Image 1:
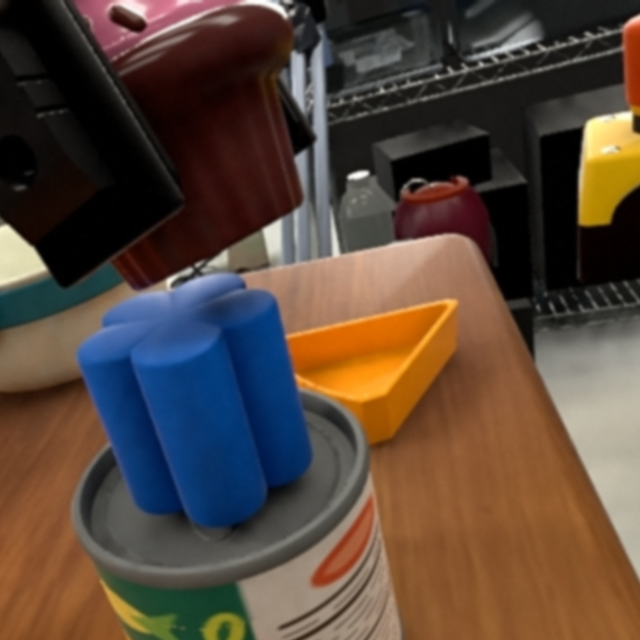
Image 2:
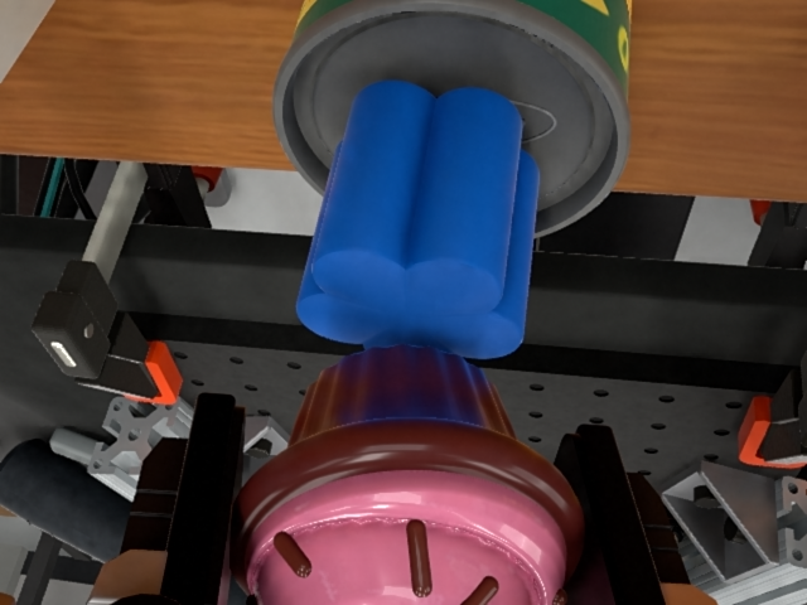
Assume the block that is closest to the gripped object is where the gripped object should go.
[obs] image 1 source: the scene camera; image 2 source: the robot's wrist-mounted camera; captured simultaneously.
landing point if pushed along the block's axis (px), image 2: [410, 353]
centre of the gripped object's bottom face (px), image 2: [400, 411]
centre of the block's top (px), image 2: [407, 318]
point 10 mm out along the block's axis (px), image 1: [157, 265]
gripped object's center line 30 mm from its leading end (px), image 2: [406, 571]
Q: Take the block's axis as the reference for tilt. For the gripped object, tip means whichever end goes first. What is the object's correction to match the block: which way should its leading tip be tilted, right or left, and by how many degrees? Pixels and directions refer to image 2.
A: Right, 8.7 degrees
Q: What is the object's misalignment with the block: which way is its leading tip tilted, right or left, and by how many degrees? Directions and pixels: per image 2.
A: Left, 8.7 degrees
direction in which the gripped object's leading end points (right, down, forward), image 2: [-0.03, -0.68, 0.74]
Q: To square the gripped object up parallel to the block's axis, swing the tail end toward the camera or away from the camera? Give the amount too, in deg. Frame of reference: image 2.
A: away, 16.8°
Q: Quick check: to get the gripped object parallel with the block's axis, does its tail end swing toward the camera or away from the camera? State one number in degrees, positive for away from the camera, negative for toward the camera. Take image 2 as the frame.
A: 16.8
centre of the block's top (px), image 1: [173, 315]
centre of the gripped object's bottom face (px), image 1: [218, 248]
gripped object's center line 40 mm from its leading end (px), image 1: [106, 27]
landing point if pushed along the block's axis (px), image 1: [234, 305]
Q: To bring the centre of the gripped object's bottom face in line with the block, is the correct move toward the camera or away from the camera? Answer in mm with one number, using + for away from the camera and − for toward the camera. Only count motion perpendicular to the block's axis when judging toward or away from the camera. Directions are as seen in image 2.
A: -11.7
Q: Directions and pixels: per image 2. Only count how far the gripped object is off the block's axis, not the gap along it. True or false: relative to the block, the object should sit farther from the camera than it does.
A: False
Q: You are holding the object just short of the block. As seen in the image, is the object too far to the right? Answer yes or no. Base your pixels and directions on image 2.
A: Yes
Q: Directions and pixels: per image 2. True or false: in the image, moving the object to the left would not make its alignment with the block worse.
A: True
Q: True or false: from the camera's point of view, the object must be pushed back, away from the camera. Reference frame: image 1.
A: True
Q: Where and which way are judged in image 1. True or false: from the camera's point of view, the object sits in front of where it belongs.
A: True
